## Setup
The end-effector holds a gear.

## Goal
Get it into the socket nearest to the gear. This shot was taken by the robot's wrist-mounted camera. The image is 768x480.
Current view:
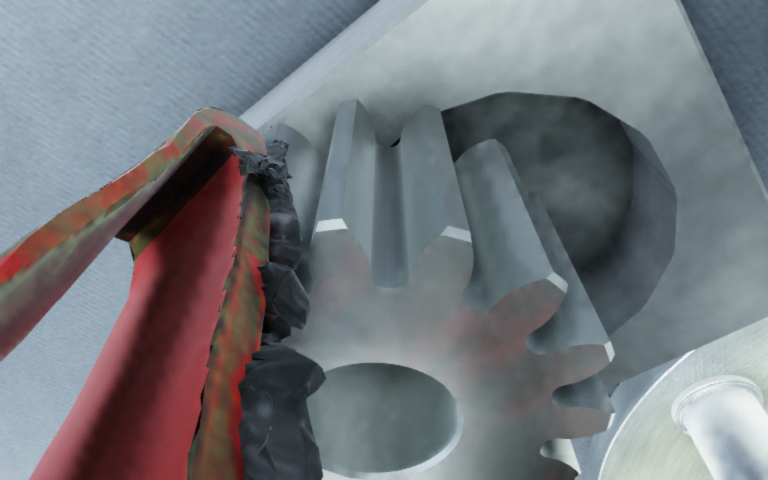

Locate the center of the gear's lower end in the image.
(376, 258)
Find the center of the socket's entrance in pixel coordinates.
(505, 254)
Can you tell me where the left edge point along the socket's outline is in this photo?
(343, 274)
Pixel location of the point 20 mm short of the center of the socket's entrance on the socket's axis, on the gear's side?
(536, 359)
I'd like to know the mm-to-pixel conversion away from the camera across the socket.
6.1
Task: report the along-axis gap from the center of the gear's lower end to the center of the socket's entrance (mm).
4.7
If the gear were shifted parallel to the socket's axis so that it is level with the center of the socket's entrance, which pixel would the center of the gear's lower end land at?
(378, 239)
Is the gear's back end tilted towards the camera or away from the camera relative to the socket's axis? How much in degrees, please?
1.5° away
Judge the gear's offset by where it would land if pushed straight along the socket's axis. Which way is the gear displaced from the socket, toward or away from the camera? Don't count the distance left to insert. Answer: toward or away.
toward
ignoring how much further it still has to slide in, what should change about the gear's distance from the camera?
make it farther
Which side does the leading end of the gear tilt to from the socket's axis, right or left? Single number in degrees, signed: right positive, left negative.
-1.1
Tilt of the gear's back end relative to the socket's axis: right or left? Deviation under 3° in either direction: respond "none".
none
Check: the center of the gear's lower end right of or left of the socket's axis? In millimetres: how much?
16.8 mm left
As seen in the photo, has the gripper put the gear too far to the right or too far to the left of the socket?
It has put it too far to the left.
